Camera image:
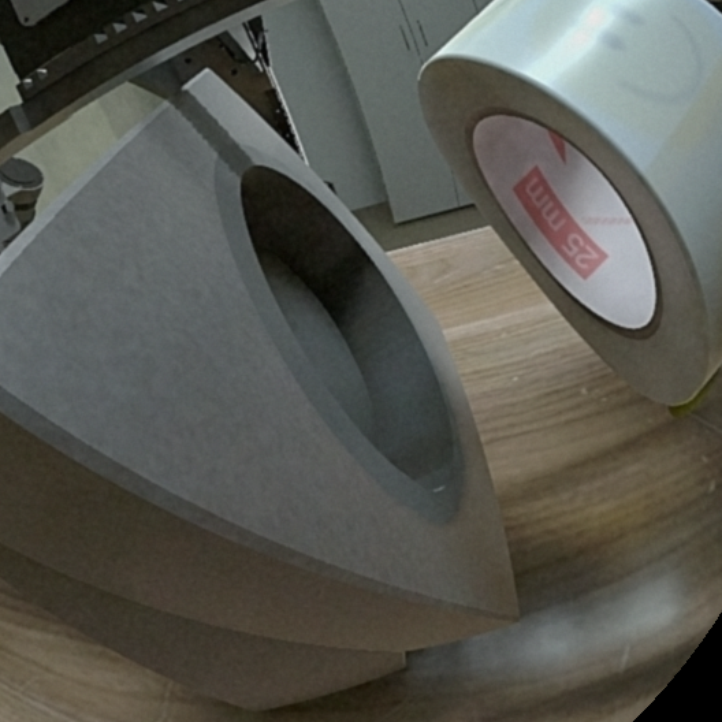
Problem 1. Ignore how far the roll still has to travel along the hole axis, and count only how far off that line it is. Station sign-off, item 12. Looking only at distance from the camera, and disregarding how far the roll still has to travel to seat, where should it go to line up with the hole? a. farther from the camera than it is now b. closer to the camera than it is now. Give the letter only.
a

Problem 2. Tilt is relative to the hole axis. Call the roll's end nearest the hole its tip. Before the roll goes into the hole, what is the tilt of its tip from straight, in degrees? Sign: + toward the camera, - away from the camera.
+8.1°

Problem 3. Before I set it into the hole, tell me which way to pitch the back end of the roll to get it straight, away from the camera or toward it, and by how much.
Toward the camera by 8.1°

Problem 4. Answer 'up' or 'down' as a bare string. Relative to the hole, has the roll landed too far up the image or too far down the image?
down

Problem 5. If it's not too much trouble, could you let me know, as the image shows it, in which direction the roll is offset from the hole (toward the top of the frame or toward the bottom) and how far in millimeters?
Toward the bottom of the frame, 8 mm

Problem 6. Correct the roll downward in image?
No

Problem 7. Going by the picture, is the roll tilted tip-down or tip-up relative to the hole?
tip-down

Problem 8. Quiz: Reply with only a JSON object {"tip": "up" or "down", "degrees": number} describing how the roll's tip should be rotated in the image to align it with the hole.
{"tip": "up", "degrees": 5.9}

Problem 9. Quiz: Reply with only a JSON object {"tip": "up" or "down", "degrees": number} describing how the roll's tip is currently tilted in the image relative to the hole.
{"tip": "down", "degrees": 5.9}
